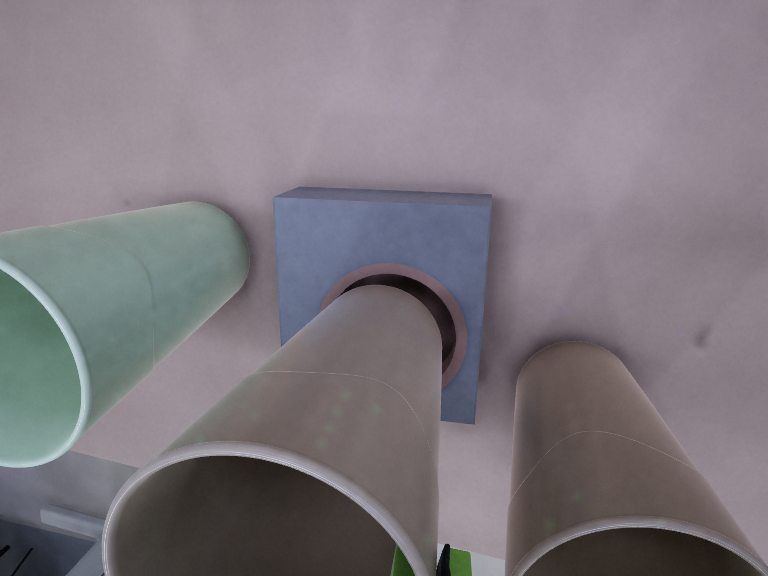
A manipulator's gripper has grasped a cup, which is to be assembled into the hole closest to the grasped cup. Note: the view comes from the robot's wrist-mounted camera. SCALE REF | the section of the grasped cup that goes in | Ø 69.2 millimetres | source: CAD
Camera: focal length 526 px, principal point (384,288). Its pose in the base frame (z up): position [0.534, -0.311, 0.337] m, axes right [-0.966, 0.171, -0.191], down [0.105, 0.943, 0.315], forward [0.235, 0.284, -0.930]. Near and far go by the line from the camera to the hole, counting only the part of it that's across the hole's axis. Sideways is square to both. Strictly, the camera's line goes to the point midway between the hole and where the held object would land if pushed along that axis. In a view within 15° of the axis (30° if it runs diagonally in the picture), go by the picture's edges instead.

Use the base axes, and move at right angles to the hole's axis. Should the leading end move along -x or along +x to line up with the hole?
-x

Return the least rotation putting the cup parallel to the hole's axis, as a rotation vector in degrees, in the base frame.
[0, 0, 0]

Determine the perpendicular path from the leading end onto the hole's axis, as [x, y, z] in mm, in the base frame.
[-4.7, -1.0, 0.0]

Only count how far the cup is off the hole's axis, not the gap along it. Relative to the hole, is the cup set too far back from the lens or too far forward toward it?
Too far back from the lens, 3.4 mm.

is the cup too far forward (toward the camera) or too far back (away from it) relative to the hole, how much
too far back, 3.4 mm

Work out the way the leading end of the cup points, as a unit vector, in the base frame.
[0.01, 0.01, -1.00]

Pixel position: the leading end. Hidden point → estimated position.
(380,342)

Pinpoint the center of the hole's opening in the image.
(390,336)

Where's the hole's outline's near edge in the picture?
(416,280)

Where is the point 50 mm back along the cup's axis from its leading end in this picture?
(358,387)

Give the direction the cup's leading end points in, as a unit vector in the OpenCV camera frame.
[0.19, -0.31, 0.93]

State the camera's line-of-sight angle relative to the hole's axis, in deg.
26°

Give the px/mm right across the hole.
1.8

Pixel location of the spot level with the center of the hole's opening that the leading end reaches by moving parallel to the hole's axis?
(382,338)

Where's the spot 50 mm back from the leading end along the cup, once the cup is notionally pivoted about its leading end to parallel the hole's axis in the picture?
(358,388)

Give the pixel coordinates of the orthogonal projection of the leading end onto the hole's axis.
(388,340)
